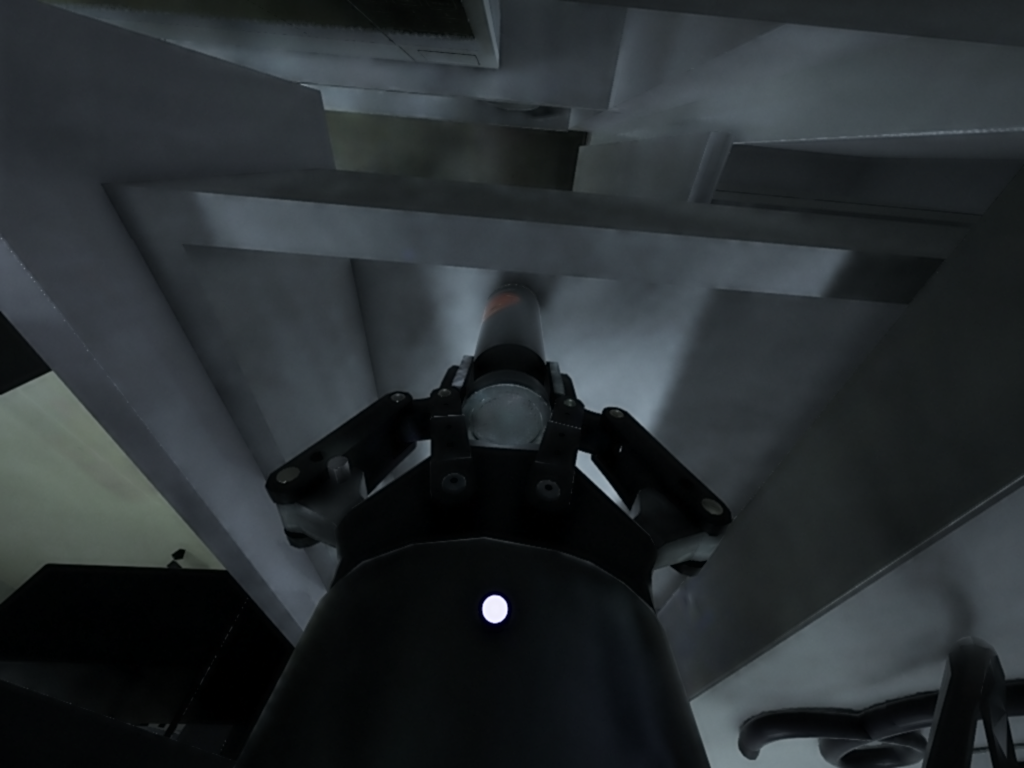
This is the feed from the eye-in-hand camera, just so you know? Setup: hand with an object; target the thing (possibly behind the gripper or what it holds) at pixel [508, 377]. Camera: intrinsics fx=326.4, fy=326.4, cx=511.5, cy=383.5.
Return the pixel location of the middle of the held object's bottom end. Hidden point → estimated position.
(506, 407)
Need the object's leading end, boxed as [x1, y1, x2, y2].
[463, 369, 549, 439]
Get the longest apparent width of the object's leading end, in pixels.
86 px
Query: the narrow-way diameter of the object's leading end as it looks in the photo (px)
70 px
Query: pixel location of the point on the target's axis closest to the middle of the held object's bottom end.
(507, 403)
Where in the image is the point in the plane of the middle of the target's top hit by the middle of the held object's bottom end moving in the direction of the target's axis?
(507, 380)
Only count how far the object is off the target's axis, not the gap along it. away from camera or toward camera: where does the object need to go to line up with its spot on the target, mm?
toward camera, 2.1 mm
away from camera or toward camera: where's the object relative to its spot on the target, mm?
away from camera, 2.1 mm
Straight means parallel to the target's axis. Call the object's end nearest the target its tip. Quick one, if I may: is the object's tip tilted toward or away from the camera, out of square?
Away
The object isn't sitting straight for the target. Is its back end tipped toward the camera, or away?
Toward
